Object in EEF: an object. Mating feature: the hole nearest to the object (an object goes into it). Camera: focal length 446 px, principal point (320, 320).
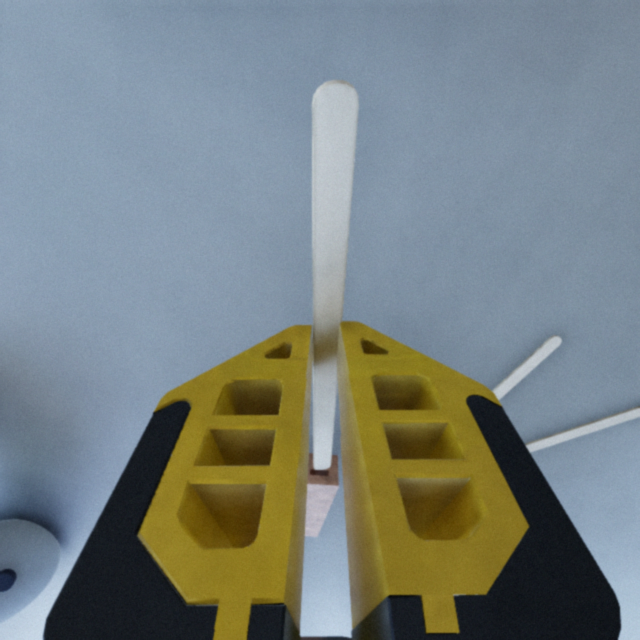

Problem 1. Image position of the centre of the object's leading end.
(322, 468)
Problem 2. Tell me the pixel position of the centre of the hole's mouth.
(319, 472)
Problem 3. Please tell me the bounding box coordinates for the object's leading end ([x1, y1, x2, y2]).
[314, 465, 329, 471]
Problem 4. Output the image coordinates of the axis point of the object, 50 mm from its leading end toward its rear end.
(324, 405)
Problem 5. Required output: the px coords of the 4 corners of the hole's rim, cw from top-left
(310, 469), (329, 470), (329, 476), (310, 474)
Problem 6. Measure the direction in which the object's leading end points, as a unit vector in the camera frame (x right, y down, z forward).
[-0.01, 0.63, 0.78]
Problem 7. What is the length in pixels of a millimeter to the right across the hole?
2.6
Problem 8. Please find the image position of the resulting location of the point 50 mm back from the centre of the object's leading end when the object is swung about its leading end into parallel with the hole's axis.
(348, 391)
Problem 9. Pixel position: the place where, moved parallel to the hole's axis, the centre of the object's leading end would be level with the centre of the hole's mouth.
(320, 473)
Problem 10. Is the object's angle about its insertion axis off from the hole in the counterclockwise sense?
Yes.
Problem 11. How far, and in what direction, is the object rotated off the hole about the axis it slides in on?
9 degrees counterclockwise
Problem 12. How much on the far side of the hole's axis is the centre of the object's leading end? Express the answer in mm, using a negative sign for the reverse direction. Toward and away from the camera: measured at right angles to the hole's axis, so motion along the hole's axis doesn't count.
-0.2
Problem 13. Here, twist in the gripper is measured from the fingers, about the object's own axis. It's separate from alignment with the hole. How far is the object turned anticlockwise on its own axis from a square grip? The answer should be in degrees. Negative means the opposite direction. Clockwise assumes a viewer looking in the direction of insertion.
9
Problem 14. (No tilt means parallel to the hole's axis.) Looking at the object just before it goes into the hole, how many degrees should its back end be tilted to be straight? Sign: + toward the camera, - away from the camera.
-8°
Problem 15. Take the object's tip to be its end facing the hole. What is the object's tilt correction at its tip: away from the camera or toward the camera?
The tip needs 8° toward the camera.
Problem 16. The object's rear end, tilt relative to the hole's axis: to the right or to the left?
Left
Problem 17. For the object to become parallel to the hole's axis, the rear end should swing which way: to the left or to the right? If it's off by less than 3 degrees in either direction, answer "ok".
Right
